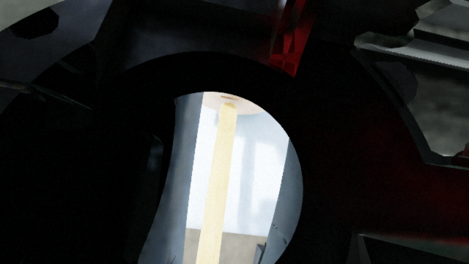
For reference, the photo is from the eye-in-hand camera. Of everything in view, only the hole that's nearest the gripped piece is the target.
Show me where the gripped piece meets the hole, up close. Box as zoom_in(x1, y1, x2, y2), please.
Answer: zoom_in(190, 70, 290, 170)
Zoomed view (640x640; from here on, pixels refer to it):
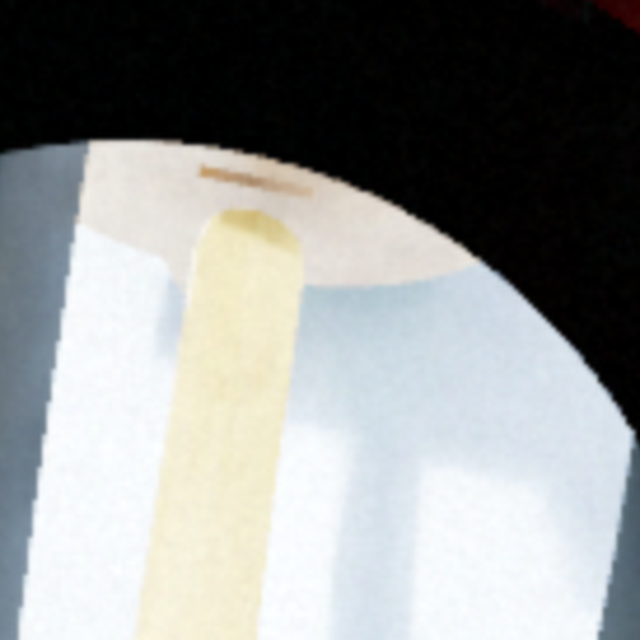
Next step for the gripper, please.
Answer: Twist the gripped piece 13 degrees counterclockwise, as seen from its tail end. Then guide it straight in.
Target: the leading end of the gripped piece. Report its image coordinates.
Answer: (255, 213)
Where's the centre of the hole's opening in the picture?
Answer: (256, 182)
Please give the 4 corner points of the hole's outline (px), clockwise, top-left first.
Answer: (199, 164), (316, 188), (311, 199), (197, 176)
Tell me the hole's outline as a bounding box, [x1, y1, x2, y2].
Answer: [197, 164, 316, 199]
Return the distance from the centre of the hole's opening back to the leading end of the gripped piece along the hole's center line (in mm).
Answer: 3.3 mm
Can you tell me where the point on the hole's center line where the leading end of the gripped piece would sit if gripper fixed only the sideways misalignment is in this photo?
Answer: (251, 212)
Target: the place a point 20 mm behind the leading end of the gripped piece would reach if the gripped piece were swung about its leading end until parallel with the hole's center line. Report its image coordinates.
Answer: (223, 407)
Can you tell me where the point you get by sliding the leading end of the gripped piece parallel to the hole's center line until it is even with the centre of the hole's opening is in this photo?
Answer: (260, 183)
